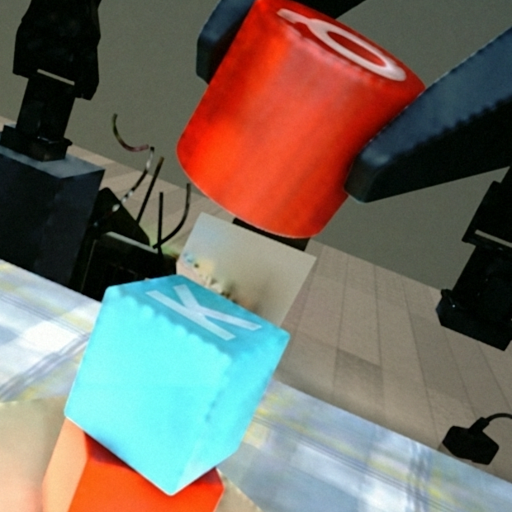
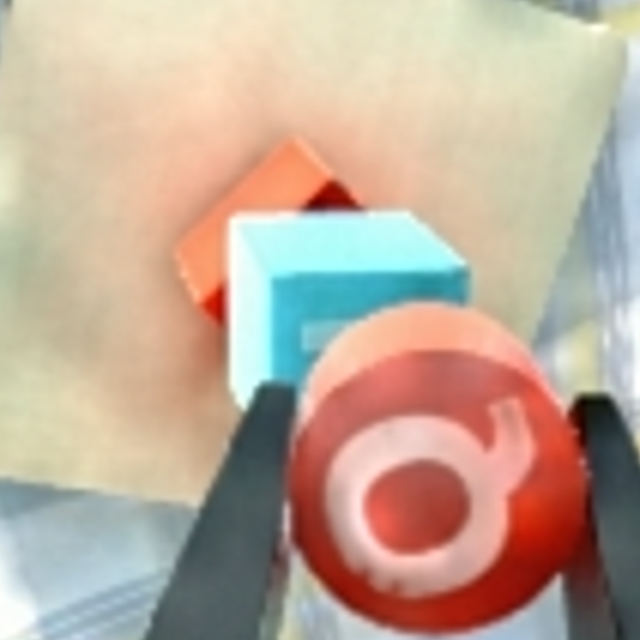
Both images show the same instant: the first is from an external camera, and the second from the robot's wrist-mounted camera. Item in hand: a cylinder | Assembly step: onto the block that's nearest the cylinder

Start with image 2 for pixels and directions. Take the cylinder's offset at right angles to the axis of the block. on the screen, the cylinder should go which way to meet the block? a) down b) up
a

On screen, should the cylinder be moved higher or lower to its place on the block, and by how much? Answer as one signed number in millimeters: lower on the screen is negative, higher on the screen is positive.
-3.1 mm

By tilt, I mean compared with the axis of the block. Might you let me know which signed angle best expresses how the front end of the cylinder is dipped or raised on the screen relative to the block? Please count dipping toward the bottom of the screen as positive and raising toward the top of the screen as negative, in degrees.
+10°

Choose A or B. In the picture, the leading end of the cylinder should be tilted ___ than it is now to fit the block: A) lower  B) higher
B
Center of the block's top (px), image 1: [202, 310]
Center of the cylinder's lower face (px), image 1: [249, 184]
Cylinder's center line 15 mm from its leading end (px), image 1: [295, 114]
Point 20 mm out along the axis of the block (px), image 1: [240, 218]
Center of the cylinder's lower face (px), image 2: [425, 426]
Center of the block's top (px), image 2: [369, 369]
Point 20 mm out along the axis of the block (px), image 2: [410, 426]
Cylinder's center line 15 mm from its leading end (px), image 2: [431, 461]
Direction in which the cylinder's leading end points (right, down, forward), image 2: [-0.07, -0.26, 0.96]
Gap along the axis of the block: 26.9 mm
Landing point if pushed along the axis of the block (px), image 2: [367, 349]
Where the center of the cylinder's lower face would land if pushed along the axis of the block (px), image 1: [196, 313]

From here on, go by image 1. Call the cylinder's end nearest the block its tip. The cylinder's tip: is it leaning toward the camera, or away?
away

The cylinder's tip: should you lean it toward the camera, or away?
toward

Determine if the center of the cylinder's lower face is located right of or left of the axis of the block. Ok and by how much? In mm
0.8 mm left

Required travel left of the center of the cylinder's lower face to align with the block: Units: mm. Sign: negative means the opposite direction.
-0.8
